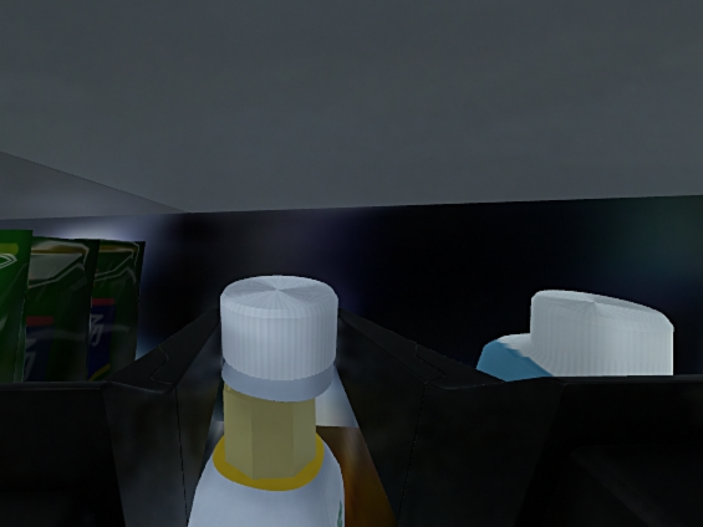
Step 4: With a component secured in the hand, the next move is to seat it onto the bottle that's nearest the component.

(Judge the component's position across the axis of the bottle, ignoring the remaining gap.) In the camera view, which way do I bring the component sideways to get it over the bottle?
To the left

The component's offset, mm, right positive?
3.5 mm

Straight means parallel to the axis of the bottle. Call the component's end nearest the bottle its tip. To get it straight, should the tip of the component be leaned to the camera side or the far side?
Lean it 10° to the camera side.

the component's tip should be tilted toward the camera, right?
yes

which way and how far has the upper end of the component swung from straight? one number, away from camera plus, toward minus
-10°
